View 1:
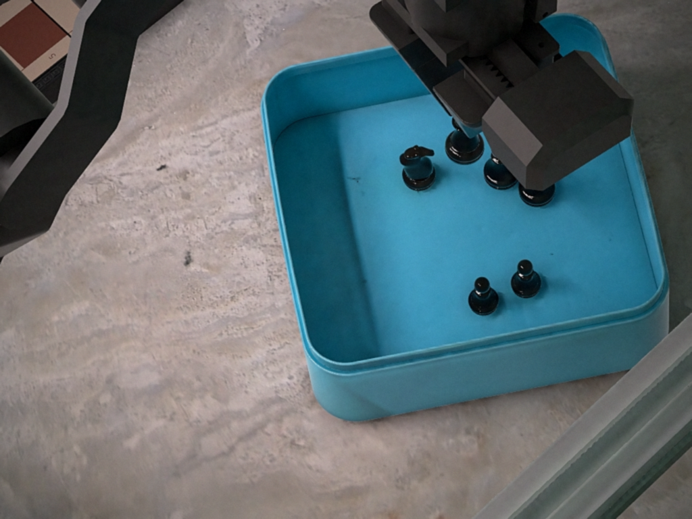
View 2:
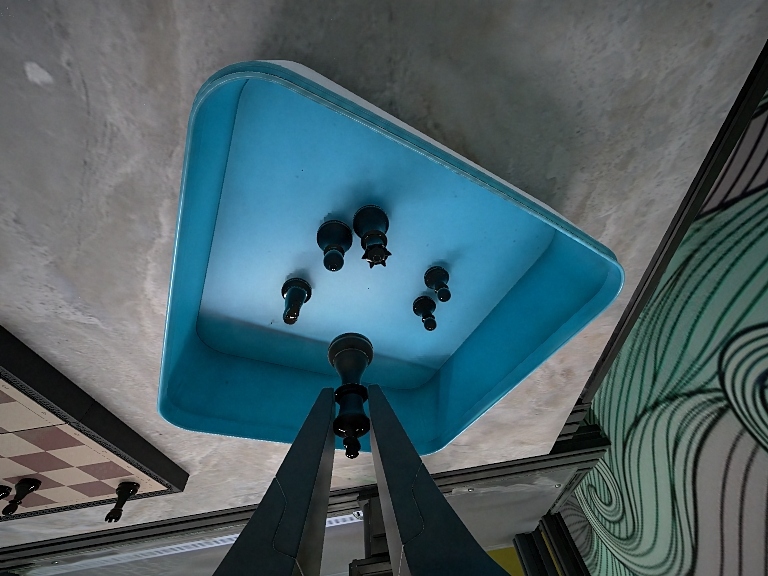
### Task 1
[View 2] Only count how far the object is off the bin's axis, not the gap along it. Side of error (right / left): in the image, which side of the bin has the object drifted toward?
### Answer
Left
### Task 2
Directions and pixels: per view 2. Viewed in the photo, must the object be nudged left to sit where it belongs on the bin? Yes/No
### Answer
No
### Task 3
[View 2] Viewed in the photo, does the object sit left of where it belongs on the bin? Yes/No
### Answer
Yes
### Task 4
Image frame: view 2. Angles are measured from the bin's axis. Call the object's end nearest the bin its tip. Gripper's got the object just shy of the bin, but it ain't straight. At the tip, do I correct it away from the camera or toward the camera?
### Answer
Toward
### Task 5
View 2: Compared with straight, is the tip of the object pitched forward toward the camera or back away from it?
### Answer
The tip is pitched back away from the camera.
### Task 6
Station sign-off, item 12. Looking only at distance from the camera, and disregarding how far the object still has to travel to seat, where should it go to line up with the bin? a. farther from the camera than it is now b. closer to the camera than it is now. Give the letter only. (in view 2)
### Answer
a
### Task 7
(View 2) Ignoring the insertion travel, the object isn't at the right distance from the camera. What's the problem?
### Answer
It's too close to the camera.
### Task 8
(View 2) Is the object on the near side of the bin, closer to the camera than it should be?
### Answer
Yes
